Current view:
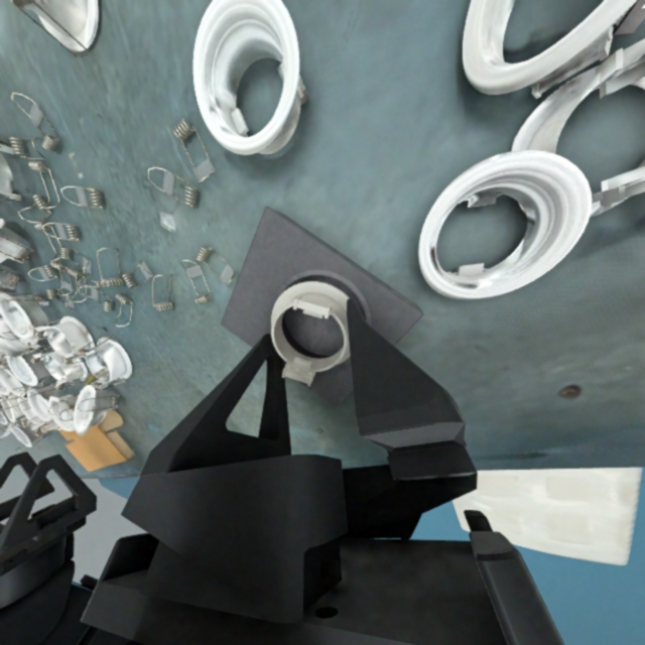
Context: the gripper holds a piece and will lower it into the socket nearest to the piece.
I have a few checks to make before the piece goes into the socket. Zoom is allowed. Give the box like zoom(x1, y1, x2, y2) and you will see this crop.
zoom(210, 200, 410, 400)
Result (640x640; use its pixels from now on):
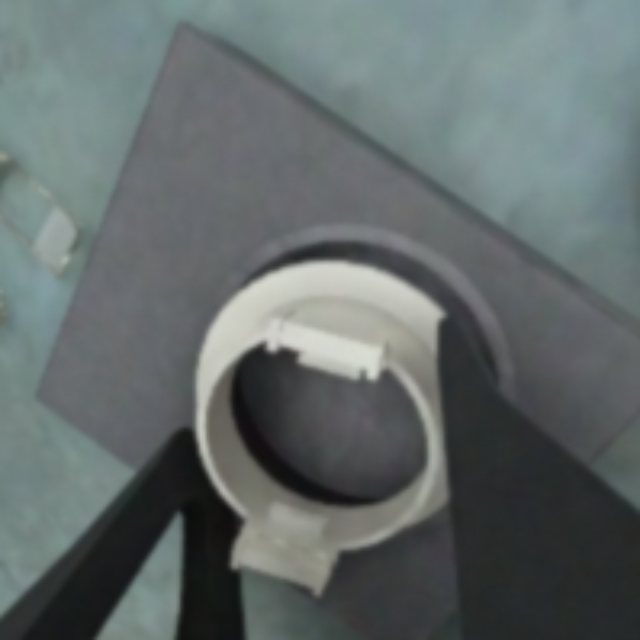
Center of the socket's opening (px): [346, 394]
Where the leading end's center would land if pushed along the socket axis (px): [340, 403]
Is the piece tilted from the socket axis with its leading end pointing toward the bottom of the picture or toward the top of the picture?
Up
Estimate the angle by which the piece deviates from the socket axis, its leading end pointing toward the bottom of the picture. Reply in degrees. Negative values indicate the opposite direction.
-3
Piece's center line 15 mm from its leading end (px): [317, 438]
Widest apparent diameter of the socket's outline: 301 px
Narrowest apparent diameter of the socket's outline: 272 px
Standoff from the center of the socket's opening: 2.9 mm
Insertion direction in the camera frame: [0.27, -0.31, 0.91]
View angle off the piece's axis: 27°
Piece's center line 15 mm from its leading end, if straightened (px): [312, 434]
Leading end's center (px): [336, 408]
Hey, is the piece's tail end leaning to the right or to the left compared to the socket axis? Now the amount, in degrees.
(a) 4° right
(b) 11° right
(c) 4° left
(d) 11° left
a
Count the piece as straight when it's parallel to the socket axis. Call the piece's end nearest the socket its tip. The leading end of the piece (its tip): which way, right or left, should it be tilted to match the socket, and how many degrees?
Right, 4°
